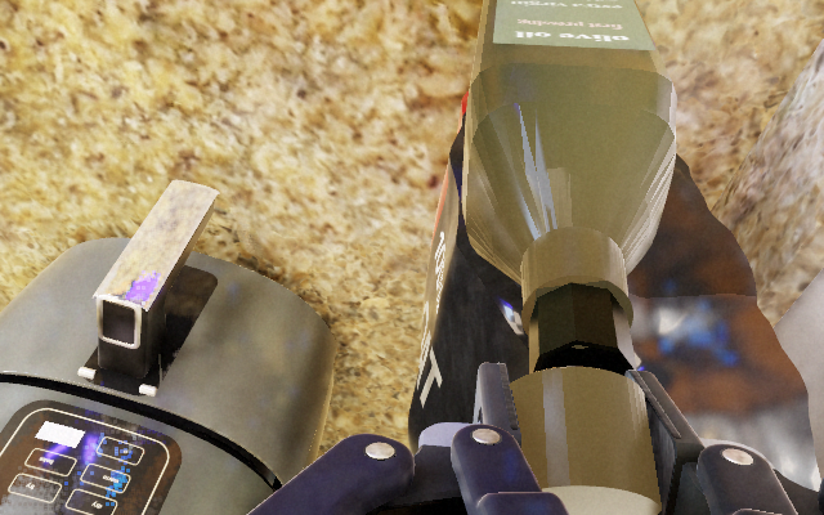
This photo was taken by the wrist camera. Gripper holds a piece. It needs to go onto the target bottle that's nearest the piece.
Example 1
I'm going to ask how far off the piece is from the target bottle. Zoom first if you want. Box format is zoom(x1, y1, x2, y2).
zoom(360, 170, 680, 490)
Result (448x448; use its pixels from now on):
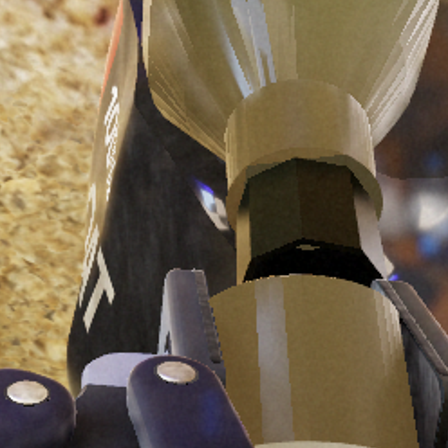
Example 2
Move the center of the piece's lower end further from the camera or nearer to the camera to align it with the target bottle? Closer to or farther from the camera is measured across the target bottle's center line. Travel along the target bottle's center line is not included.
Further
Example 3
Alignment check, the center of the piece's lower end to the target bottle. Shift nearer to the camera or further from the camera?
Further
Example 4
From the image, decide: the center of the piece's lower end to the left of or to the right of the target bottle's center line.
Left
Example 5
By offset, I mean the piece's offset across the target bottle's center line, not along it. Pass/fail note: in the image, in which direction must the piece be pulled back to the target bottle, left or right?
Right
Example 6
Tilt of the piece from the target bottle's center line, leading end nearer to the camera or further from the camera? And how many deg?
14° nearer
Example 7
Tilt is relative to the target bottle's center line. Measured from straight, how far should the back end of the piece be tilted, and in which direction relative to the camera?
14°, toward the camera
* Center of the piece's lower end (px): [294, 322]
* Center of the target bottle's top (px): [311, 291]
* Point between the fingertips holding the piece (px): [280, 323]
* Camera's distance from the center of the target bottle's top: 17.6 cm
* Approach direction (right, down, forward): [0.13, -0.60, 0.79]
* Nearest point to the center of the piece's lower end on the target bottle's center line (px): [318, 361]
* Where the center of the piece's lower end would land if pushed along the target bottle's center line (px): [289, 253]
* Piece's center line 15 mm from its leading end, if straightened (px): [300, 399]
